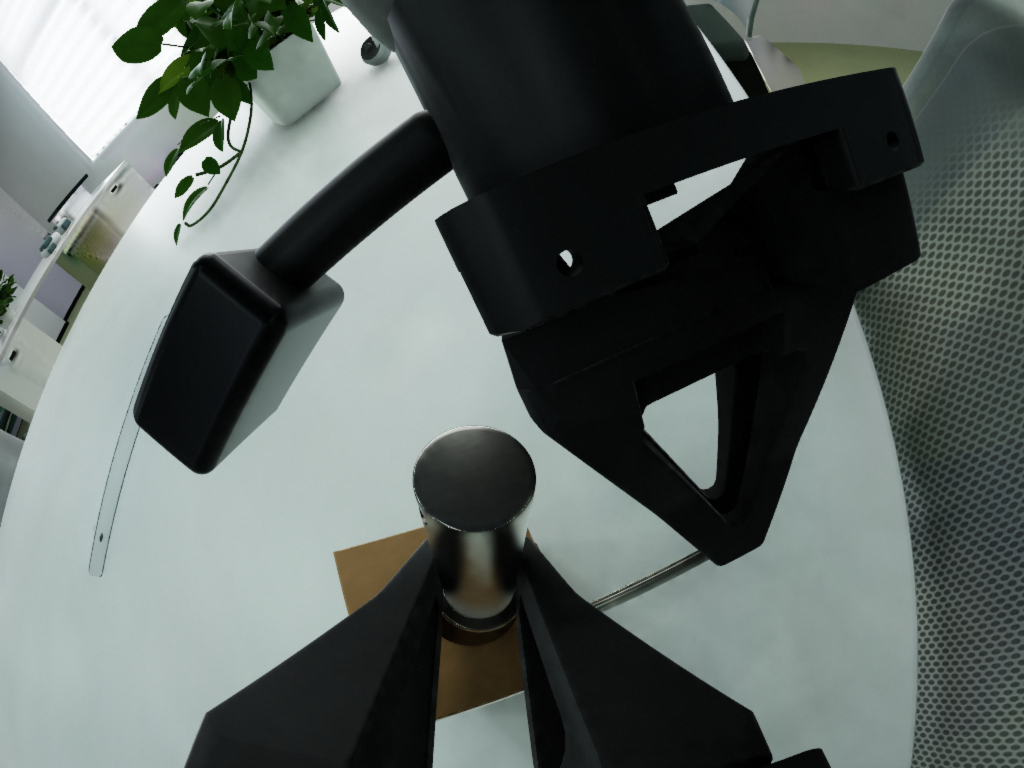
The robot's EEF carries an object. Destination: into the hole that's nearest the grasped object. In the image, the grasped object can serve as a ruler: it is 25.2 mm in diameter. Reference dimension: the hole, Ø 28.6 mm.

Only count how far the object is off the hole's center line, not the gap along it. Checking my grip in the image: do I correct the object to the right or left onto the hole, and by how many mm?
Left, 2 mm

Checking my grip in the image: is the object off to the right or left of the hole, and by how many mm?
Right, 2 mm

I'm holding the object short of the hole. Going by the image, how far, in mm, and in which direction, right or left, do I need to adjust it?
2 mm, left

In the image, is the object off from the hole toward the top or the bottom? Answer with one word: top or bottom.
top

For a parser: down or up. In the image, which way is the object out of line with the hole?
up

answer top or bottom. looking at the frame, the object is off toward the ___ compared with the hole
top
